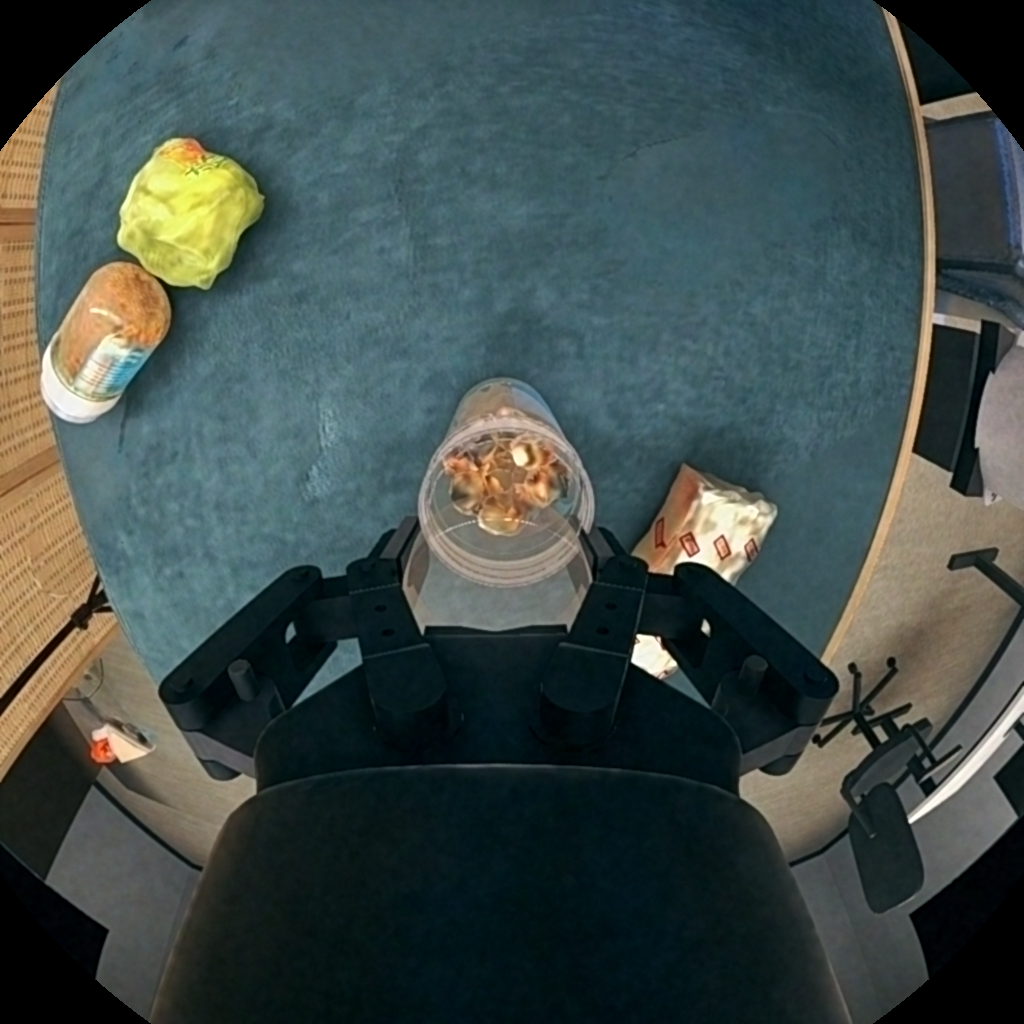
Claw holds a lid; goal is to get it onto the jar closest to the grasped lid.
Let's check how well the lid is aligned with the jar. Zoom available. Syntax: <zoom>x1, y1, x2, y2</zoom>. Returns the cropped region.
<zoom>300, 380, 690, 770</zoom>
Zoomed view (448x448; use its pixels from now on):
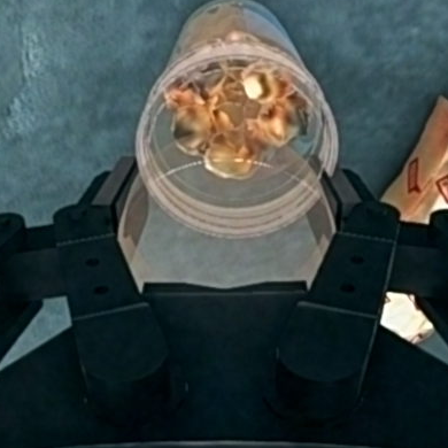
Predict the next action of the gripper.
Move the lid 3 mm to the right and 17 mm nearer to the camera. Then slide it straight on.
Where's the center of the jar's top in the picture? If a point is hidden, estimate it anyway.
(237, 154)
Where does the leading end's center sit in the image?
(226, 221)
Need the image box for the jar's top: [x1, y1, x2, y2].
[135, 54, 339, 238]
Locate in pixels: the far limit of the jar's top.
(239, 238)
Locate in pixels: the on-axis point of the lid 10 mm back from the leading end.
(227, 243)
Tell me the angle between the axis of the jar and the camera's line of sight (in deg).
26
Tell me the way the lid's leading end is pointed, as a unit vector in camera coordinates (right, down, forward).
[-0.04, -0.44, 0.90]
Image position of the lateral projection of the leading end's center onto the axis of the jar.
(238, 167)
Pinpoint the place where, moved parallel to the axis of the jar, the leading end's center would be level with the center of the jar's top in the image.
(226, 207)
